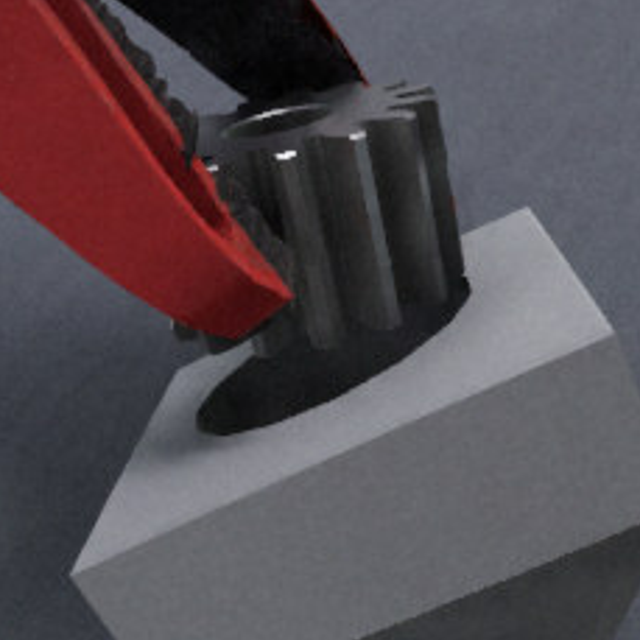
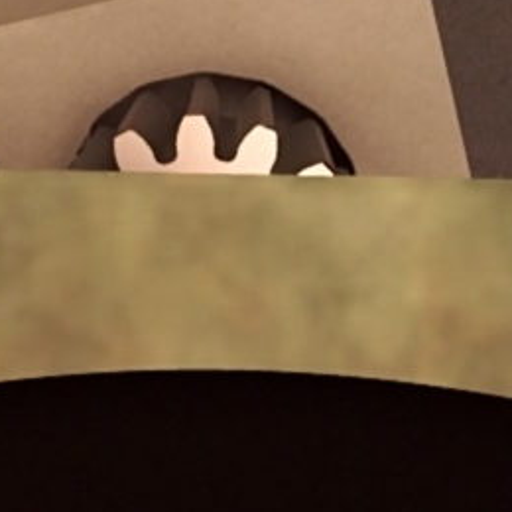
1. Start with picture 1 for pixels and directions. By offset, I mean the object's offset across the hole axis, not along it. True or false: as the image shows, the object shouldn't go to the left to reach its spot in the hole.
False
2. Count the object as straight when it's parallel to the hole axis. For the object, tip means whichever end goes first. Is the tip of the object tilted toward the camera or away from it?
away
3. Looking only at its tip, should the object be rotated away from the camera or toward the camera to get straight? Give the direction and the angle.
Toward the camera, 10°
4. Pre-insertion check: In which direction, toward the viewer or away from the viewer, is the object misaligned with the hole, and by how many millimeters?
Toward the viewer, 1.5 mm
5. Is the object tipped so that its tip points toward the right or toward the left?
Its tip points toward the left.
